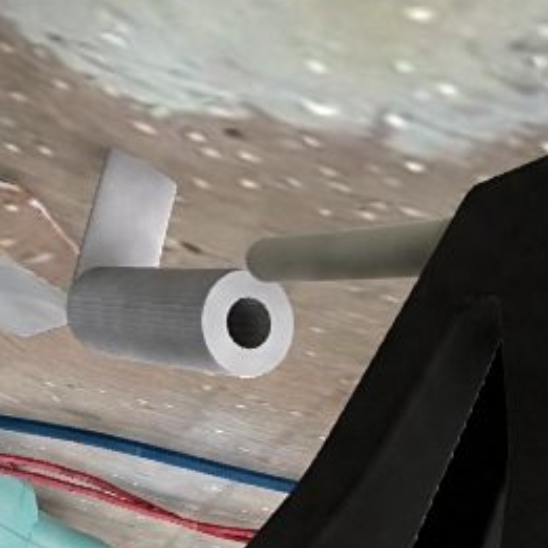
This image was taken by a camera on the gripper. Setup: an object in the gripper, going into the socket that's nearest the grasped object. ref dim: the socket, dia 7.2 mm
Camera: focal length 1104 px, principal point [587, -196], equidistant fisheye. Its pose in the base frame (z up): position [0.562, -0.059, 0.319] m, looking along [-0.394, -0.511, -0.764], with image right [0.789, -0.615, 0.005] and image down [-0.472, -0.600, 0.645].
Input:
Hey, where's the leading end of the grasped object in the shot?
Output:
[265, 259]
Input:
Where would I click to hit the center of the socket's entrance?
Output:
[249, 323]
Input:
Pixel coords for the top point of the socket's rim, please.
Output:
[248, 296]
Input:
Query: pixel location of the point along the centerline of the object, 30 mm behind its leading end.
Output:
[396, 250]
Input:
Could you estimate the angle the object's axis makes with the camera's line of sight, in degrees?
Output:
29 deg
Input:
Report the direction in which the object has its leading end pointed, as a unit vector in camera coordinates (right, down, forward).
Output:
[-0.71, 0.35, 0.61]
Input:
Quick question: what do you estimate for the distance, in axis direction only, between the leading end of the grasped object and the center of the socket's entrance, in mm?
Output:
4.6 mm
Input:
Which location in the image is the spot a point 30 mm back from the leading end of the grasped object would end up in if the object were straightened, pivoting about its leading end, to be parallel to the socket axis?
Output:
[415, 254]
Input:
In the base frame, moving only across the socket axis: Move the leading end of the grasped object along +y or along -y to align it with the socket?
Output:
-y
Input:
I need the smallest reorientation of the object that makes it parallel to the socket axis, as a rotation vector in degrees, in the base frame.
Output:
[1, 1, -5]
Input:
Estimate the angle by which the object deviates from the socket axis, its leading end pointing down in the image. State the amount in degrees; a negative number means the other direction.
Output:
+1
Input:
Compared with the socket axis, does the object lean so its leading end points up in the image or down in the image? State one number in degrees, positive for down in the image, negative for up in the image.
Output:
+1
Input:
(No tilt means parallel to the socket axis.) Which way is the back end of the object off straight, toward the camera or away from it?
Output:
Toward the camera, by 5°.
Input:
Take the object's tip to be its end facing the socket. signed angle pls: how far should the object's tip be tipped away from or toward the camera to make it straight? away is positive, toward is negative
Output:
-5°
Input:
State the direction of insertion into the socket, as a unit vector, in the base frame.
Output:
[-0.97, 0.00, -0.23]
